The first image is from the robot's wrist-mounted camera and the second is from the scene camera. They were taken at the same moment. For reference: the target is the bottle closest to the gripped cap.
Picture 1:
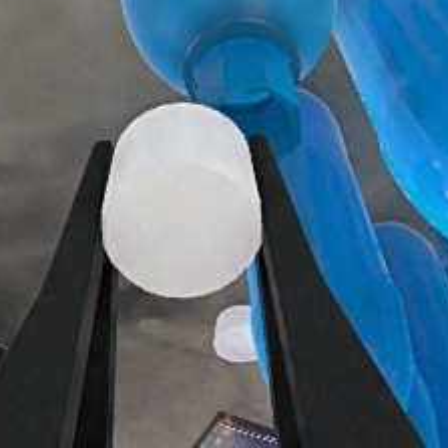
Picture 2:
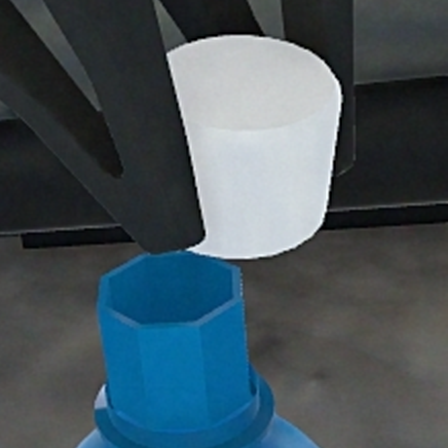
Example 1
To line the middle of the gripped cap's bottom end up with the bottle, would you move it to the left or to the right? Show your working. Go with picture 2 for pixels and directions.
Leading end at x=231, y=200, bottle at x=168, y=288
Gap along the axis ≈ 9.5 mm
Pushed straight on, it lands at x=235, y=248
Its miss has a component of 70.3 px to the right
Scale that way ≈ 5.98 px/mm
Offset = 70.3 / 5.98 = 11.8 mm
=> left
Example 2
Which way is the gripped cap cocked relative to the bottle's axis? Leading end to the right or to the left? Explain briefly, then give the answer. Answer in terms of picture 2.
Leading end at x=231, y=200
20 mm back along its center line: x=238, y=101
If it were straight, that would be at x=222, y=92
The difference has a component of 14.5 px to the right
At about 6.43 px/mm, that's 14.5 / 6.43 = 2.3 mm
Its back end leans asin(2.3 / 20) = 7° that way, so its leading end points to the left
=> left
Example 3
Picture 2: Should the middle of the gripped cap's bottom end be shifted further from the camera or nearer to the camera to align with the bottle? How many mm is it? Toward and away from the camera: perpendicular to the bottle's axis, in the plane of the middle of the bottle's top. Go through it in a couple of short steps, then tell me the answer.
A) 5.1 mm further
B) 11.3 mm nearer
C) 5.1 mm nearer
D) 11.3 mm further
Picture 2: leading end at x=231, y=200, bottle at x=168, y=288
Picture 1: leading end at x=182, y=166, bottle at x=250, y=130
Let g be the gap along the axis, d the offset away from picture 2's camera, and s the offset to the right in picture 2
s ≈ 11.7 mm
In picture 2 it looks 13.8 mm out along the axis: 0.84 g + 0.54 d - 0.02 s = 13.8
In picture 1 it looks -16.2 mm across the axis (right is positive): -0.71 d - 0.7 s = -16.2
Solving: g = 9.5 mm, d = 11.3 mm
=> B
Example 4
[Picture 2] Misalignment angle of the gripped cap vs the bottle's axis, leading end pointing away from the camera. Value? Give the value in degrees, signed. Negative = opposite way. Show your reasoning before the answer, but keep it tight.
If it were straight, the gripped cap would be seen about 62° from end-on
It's seen about 52° from end-on
Its back end leans 62 - 52 = 10° nearer to the camera, so its leading end points further from the camera
=> 10
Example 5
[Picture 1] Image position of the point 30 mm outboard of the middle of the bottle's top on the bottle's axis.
x=266, y=229
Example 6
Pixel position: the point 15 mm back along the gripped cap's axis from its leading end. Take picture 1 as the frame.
x=182, y=205
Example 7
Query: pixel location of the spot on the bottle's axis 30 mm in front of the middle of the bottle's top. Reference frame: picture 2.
x=149, y=127
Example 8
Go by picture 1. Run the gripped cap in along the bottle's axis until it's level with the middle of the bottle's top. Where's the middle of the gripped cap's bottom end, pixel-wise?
x=182, y=139
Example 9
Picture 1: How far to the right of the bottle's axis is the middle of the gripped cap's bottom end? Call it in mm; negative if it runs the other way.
-16.2
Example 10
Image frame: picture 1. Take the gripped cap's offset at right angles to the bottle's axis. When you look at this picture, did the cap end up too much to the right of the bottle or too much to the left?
left
